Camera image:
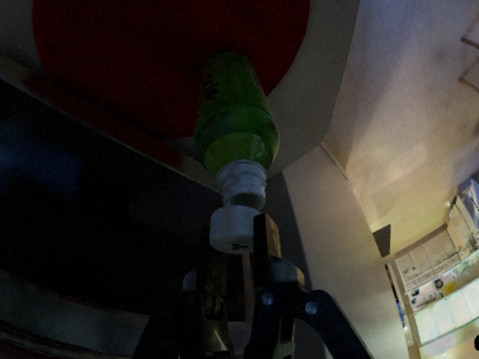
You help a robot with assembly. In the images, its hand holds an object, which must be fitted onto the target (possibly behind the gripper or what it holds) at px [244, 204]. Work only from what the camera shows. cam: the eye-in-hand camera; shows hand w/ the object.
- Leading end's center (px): (236, 217)
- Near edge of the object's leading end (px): (234, 204)
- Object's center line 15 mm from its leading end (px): (236, 241)
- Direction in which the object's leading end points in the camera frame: [0.01, -0.78, 0.62]
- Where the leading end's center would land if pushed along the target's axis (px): (235, 207)
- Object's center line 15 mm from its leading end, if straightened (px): (239, 241)
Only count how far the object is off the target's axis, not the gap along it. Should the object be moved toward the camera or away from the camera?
toward the camera
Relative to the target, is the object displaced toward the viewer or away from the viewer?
Away from the viewer
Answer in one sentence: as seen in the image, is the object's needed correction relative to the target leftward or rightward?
Its needed correction is rightward.
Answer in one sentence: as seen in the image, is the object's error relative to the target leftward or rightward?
Its error is leftward.
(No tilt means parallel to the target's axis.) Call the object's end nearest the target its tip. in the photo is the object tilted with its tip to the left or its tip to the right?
right
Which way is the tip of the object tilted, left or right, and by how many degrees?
Right, 6 degrees
